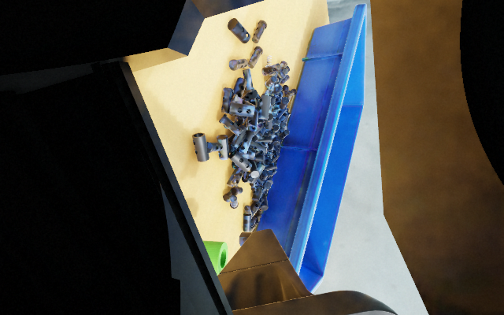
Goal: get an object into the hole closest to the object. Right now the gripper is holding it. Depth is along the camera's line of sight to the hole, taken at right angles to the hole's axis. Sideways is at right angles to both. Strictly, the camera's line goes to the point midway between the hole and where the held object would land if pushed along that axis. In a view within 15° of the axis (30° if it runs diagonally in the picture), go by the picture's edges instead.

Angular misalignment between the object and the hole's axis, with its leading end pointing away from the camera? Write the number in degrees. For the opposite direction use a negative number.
14
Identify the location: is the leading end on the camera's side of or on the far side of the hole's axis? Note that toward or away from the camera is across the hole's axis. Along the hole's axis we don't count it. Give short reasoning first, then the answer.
Leading end at [242, 239], hole at [223, 258]
Gap along the axis ≈ 14.2 mm
Pushed straight in, it lands at [218, 238]
Its miss has a component of 6.8 px towards the camera
Scale that way ≈ 0.52 px/mm
Offset = 6.8 / 0.52 = 13.1 mm
Answer: Camera's side
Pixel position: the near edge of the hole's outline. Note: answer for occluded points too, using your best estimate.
[220, 258]
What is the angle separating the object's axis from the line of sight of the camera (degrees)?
62°
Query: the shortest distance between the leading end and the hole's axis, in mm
17.1 mm
